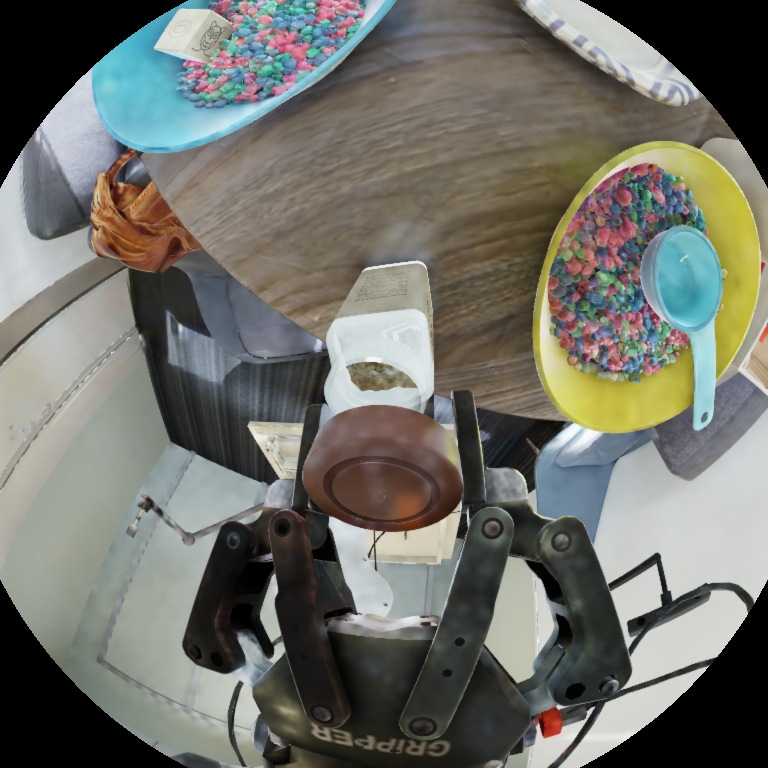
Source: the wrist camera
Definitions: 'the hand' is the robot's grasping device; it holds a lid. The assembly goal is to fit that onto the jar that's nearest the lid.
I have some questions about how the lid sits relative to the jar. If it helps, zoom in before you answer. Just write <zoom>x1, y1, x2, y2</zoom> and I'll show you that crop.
<zoom>220, 230, 510, 520</zoom>
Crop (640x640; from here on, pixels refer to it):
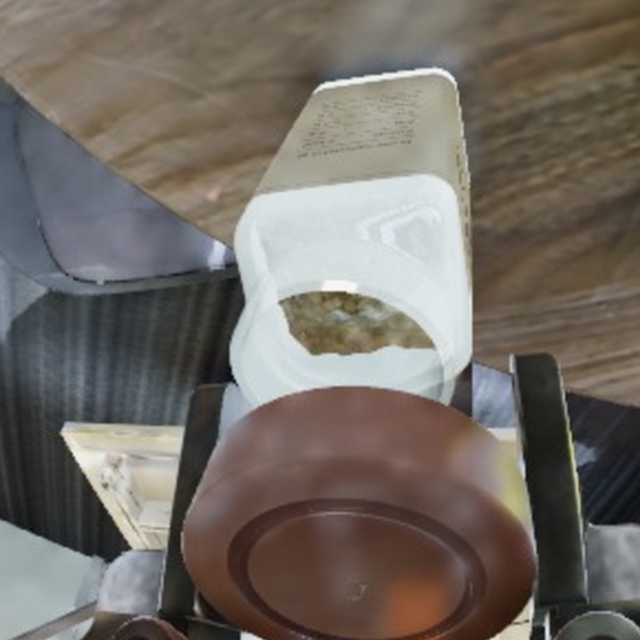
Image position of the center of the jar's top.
(340, 374)
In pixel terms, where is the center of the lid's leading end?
(364, 512)
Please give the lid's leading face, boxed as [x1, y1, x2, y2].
[207, 384, 528, 601]
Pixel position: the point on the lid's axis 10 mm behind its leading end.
(356, 570)
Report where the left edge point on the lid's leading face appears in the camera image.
(206, 481)
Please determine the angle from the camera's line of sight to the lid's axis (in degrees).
49
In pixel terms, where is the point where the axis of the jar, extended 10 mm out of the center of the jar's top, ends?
(330, 417)
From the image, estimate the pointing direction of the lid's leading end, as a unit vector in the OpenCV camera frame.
[0.10, -0.55, 0.83]
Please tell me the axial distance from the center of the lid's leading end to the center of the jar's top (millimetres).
28.1
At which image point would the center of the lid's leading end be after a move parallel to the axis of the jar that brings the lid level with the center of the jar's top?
(385, 372)
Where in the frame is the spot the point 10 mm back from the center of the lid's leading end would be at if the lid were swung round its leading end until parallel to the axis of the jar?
(355, 575)
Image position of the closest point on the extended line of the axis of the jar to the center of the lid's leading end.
(310, 511)
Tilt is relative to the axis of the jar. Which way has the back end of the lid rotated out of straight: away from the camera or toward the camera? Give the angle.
Toward the camera, 7°
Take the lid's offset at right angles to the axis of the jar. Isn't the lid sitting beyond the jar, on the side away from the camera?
No
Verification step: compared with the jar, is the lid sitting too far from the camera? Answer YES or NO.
NO
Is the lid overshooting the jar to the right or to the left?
right
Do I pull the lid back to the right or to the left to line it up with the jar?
left
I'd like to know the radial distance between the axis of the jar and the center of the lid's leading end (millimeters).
7.7
